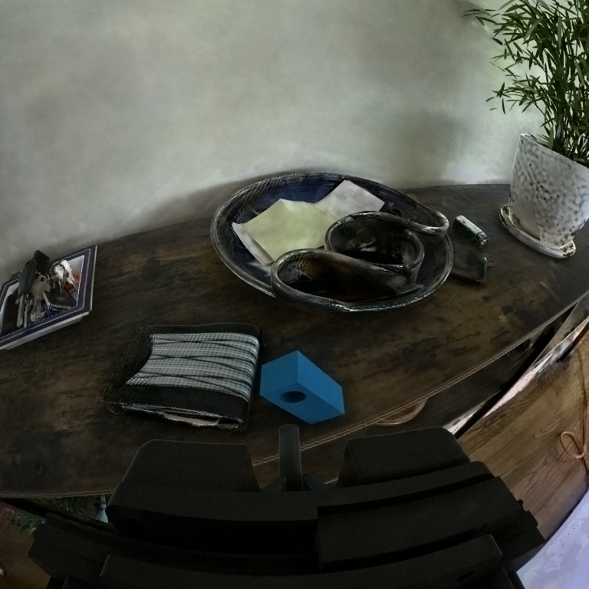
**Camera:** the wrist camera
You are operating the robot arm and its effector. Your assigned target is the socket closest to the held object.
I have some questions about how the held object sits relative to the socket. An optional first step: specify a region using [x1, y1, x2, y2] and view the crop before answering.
[230, 380, 370, 520]
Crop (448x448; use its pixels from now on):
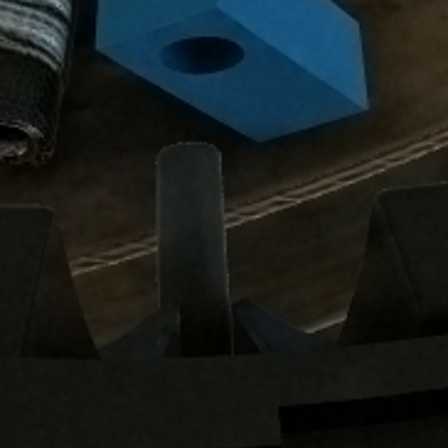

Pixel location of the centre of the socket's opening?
(201, 56)

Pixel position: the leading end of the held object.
(188, 148)

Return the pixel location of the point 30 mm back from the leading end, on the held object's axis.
(193, 311)

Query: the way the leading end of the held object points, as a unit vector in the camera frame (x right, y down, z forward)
[-0.04, -0.71, 0.70]

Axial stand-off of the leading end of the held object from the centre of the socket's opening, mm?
18.8 mm

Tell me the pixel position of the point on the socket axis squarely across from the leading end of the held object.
(201, 147)

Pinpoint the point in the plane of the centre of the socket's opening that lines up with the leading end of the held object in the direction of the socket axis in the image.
(188, 57)

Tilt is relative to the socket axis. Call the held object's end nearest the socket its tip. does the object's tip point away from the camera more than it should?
no

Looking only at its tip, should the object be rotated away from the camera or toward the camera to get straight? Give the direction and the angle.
Away from the camera, 2.9°

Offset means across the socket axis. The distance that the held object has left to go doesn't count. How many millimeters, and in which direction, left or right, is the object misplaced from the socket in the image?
2.4 mm, left

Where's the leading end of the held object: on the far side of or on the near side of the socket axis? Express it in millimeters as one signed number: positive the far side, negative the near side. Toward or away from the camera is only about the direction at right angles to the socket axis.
0.6

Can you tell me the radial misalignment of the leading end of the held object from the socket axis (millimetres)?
2.4 mm
